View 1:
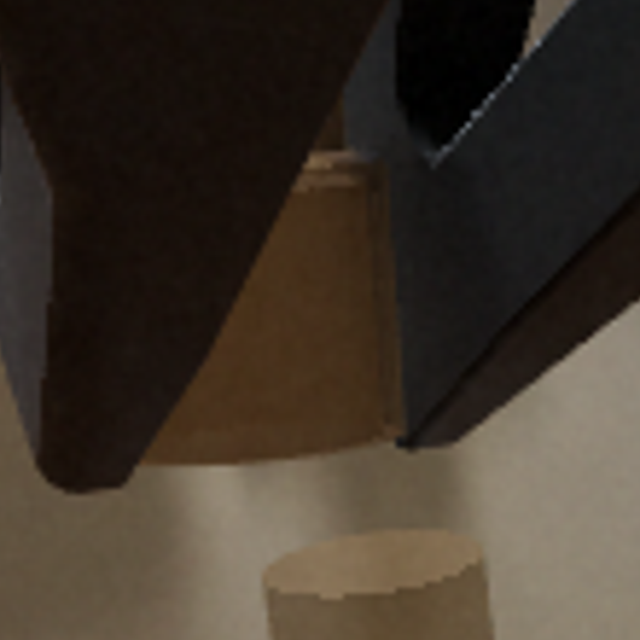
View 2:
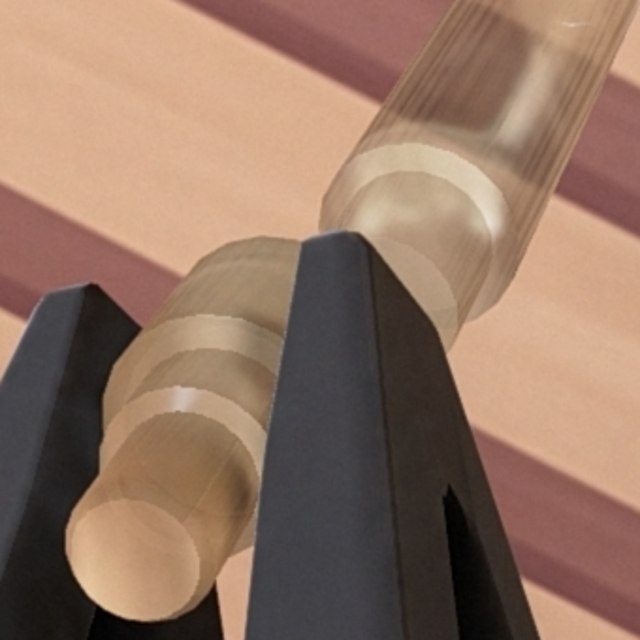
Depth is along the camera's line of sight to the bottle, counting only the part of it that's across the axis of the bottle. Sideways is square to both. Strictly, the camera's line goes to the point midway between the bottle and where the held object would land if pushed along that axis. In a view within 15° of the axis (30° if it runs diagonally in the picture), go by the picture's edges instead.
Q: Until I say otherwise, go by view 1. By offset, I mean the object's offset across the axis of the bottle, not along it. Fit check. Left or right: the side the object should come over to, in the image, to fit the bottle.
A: Right
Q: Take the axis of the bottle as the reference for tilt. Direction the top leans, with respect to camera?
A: Away from the camera.
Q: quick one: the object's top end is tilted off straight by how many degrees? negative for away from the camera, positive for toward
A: -5.8°
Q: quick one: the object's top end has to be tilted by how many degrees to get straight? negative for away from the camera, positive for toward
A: +5.8°
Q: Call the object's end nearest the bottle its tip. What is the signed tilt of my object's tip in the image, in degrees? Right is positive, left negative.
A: -2.9°
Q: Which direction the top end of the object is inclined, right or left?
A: It is inclined to the right.
